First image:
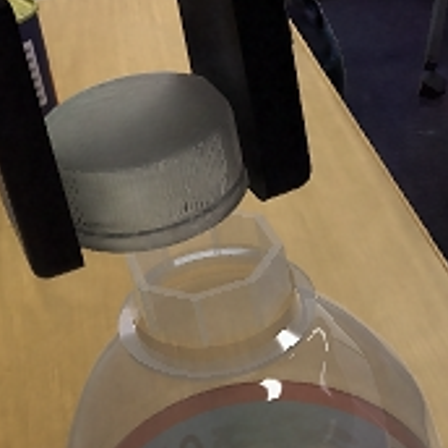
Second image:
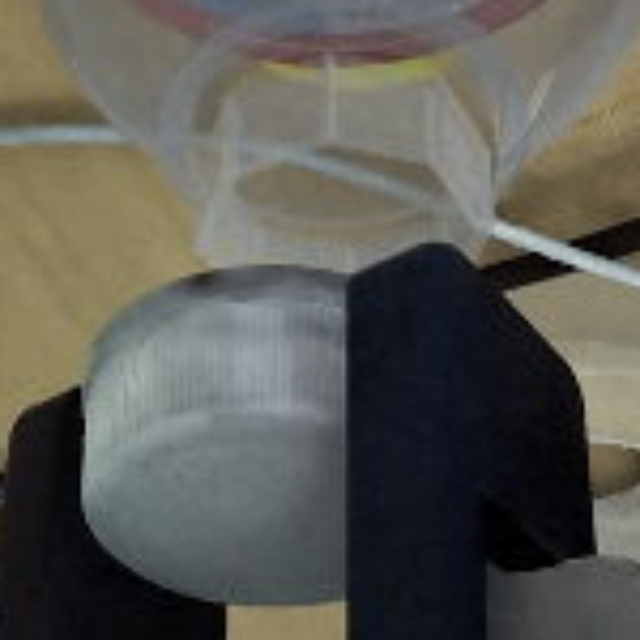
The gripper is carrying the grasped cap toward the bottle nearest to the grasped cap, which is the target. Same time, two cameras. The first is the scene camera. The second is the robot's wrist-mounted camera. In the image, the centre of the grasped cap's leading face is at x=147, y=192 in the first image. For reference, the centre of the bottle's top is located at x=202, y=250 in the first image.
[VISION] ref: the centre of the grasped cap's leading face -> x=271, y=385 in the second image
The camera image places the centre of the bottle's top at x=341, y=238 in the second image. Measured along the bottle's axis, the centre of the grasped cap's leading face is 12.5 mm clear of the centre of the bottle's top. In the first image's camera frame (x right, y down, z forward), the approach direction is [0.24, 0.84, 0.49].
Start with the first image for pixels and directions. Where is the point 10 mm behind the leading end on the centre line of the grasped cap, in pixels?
x=133, y=131

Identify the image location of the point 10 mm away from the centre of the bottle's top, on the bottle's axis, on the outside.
x=190, y=193

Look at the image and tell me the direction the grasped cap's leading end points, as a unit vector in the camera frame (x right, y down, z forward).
[0.24, 0.83, 0.50]

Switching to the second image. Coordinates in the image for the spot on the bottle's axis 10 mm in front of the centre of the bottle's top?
x=340, y=336

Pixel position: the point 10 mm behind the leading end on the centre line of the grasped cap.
x=269, y=494

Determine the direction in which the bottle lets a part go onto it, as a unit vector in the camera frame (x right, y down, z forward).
[0.08, -0.81, 0.58]

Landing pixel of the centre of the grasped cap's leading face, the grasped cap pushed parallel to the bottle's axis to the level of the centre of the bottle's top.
x=275, y=263

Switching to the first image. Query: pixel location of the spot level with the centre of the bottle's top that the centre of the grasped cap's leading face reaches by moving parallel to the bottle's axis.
x=164, y=262

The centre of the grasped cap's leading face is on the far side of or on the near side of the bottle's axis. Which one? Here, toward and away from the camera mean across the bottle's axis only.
Near side

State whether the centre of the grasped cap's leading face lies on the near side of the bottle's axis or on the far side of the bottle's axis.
Near side

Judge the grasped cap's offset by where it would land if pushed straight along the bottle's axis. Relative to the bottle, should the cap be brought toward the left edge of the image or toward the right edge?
It should be brought toward the right edge.

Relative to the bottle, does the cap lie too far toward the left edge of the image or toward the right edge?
It lies too far toward the left edge.

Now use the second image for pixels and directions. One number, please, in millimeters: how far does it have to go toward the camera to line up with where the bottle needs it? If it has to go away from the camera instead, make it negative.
+3.1 mm

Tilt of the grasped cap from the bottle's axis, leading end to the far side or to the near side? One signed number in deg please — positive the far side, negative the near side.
-1
